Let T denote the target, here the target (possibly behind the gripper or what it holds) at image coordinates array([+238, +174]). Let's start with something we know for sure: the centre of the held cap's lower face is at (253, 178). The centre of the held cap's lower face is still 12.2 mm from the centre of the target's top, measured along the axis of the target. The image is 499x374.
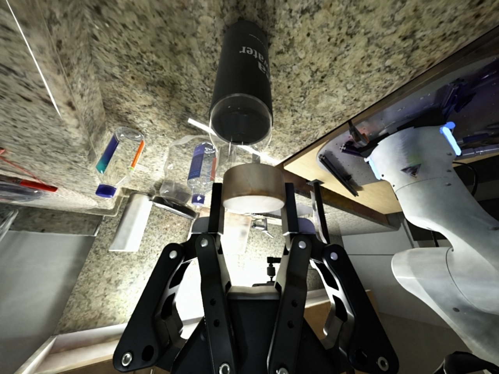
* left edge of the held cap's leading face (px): (223, 178)
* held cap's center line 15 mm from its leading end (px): (253, 195)
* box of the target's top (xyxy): [215, 160, 260, 183]
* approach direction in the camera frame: [0.02, -0.90, 0.43]
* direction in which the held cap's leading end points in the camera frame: [0.01, -0.92, 0.40]
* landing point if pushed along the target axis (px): (253, 166)
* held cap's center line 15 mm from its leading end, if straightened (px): (253, 195)
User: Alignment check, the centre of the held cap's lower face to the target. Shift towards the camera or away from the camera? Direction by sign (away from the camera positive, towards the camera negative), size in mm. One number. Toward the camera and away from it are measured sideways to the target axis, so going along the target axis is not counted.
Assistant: 14.0
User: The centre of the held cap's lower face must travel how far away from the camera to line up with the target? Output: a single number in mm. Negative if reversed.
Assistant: 14.0
